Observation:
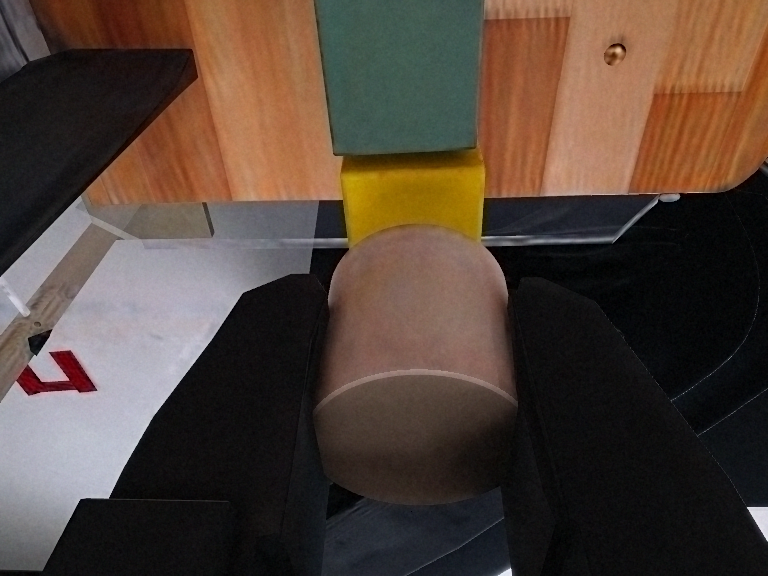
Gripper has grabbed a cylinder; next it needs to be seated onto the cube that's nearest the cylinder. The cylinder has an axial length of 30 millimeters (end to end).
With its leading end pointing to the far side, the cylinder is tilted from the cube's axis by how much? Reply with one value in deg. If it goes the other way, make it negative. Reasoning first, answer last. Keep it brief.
If it were straight, the cylinder would be seen about 40° from end-on
It's seen about 41° from end-on
Its back end leans 41 - 40 = 1° to the far side, so its leading end points to the near side
Answer: -1
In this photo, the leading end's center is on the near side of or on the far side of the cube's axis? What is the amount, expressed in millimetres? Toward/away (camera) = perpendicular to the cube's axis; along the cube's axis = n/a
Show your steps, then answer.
Leading end at (417, 294), cube at (413, 230)
Gap along the axis ≈ 29.3 mm
Pushed straight on, it lands at (413, 203)
Its miss has a component of 26.3 px to the near side
Scale that way ≈ 4.0 px/mm
Offset = 26.3 / 4.0 = 6.6 mm
Answer: 6.6 mm to the near side
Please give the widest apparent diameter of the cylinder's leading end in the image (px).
175
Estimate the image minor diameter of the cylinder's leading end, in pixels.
133
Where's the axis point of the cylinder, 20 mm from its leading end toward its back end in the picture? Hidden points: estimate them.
(418, 387)
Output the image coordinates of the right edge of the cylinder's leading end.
(505, 292)
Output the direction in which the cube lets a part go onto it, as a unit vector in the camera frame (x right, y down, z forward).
[0.02, -0.64, 0.77]
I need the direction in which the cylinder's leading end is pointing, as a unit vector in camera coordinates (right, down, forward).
[0.04, -0.64, 0.77]
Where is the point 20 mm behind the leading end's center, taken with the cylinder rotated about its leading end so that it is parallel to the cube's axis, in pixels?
(421, 386)
